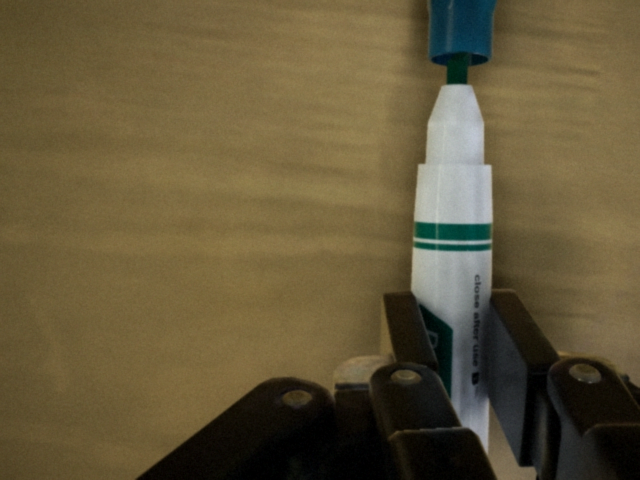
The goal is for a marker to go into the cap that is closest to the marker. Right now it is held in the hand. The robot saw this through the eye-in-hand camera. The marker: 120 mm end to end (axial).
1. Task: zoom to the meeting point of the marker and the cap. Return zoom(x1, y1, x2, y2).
zoom(360, 0, 570, 210)
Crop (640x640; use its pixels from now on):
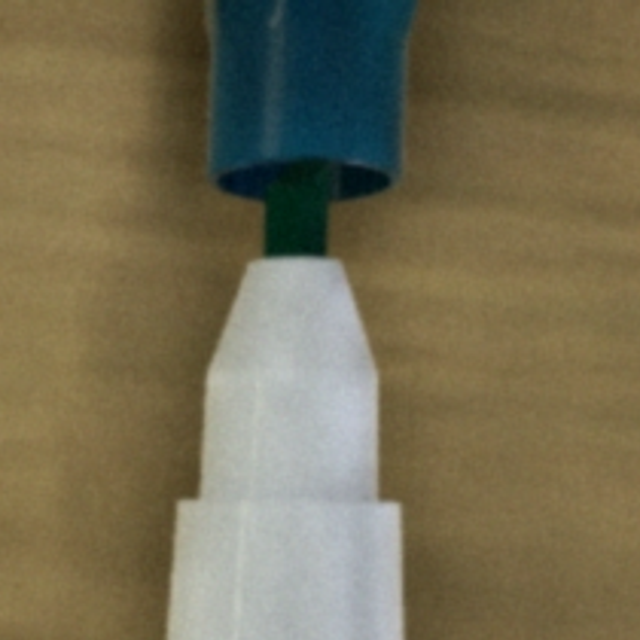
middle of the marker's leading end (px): (303, 156)
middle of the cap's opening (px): (303, 182)
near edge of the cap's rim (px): (304, 160)
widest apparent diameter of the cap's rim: 175 px
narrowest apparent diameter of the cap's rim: 42 px
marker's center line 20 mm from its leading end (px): (295, 439)
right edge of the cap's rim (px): (392, 181)
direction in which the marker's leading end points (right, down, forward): [0.01, -1.00, -0.08]
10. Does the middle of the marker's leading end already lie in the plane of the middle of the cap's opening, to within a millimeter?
yes
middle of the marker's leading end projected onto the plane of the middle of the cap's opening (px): (303, 148)
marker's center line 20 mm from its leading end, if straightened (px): (293, 437)
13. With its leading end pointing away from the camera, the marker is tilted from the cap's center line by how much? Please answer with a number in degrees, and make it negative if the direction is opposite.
-5
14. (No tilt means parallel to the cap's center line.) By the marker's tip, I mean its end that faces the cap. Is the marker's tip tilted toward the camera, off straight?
Yes.
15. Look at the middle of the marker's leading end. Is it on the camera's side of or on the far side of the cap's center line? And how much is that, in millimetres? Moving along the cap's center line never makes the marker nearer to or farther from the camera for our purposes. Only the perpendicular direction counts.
10 mm to the camera's side
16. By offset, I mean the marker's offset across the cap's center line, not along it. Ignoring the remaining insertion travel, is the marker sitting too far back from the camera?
No.
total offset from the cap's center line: 10 mm
